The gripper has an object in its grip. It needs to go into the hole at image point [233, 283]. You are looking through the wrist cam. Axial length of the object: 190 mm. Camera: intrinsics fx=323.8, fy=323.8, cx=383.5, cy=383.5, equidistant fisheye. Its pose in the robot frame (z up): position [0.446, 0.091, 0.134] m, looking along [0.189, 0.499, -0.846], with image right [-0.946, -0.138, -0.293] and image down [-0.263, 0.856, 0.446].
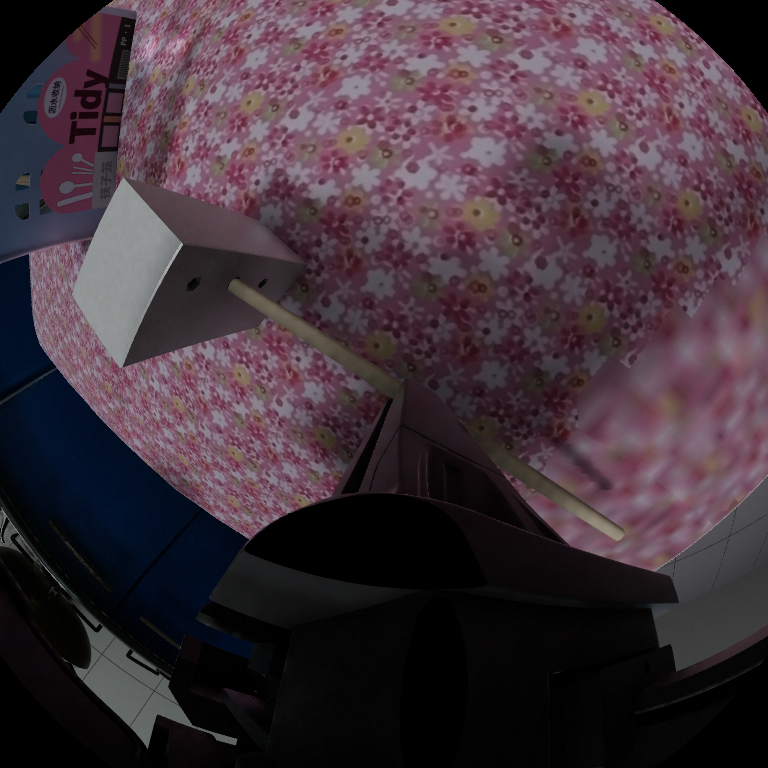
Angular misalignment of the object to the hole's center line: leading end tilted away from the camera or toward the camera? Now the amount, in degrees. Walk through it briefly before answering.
If it were straight, the object would be seen about 65° from end-on
It's seen about 67° from end-on
Its tail end leans 67 - 65 = 2° away from the camera, so its leading end points toward the camera
Final answer: toward, 2°
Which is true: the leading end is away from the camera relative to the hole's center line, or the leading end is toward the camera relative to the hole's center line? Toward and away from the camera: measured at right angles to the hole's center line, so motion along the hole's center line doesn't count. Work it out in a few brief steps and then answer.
Leading end at (232, 283), hole at (233, 283)
Gap along the axis ≈ 3.2 mm
Pushed straight in, it lands at (225, 277)
Its miss has a component of 10.0 px toward the camera
Scale that way ≈ 1.33 px/mm
Offset = 10.0 / 1.33 = 7.5 mm
Final answer: toward
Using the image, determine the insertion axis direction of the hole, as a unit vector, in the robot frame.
[0.84, -0.55, 0.00]
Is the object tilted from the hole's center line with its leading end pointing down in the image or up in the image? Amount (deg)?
down, 11°
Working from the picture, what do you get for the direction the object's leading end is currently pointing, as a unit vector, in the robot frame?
[0.90, -0.42, 0.14]
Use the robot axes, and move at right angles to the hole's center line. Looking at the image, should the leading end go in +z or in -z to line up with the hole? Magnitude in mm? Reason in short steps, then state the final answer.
Move down in the image ≈ -0.3 mm, along [0.43, 0.66, 0.61]
Move away from the camera ≈ 7.5 mm, along [0.34, 0.51, -0.79]
z: -0.3 × 0.61 + 7.5 × -0.79 = -6.1 mm
Final answer: -z, 6.1 mm
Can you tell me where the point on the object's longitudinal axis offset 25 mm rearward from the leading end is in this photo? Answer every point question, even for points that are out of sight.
(299, 327)
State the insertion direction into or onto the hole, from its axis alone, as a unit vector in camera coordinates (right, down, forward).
[-0.72, -0.69, -0.12]
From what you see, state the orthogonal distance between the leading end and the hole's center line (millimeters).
7.5 mm
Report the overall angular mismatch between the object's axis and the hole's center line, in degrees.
11°
